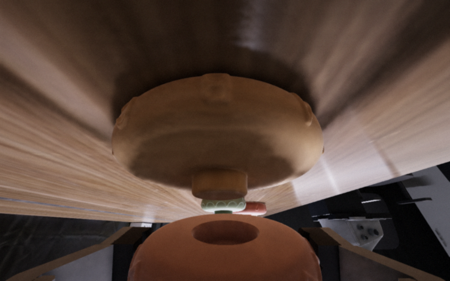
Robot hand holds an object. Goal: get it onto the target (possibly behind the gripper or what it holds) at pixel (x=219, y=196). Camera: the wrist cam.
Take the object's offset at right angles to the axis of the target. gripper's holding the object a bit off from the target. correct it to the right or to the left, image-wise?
to the left
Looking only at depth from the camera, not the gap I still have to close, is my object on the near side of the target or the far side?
It's on the far side.
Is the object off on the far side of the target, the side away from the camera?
Yes
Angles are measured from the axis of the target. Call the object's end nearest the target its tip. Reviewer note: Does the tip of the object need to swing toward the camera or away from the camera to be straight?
The tip needs to swing 17° away from the camera.
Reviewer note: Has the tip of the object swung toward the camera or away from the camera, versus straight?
The tip has swung 17° toward the camera.
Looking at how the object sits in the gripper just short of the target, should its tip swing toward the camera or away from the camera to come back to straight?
Its tip should swing 17° away from the camera.
